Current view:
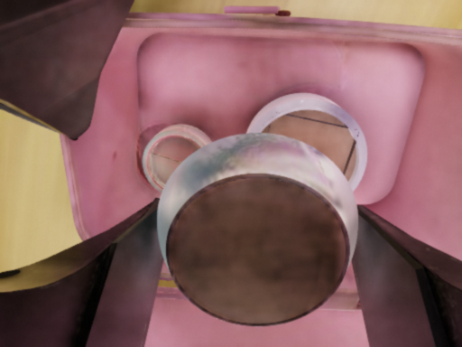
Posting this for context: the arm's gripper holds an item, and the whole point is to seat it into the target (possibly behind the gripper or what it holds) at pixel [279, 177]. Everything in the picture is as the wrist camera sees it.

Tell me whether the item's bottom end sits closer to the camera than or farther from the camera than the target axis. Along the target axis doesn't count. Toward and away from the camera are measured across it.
farther
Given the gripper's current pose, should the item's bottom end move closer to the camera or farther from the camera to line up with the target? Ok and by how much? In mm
closer, 11.5 mm
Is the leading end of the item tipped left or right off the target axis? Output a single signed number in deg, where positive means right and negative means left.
-1
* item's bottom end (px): (255, 229)
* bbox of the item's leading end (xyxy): [156, 133, 358, 306]
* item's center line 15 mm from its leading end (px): (256, 253)
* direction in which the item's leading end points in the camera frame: [0.05, -0.39, 0.92]
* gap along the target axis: 21.8 mm
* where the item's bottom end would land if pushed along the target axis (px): (256, 202)
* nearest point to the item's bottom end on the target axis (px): (282, 200)
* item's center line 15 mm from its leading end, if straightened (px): (255, 252)
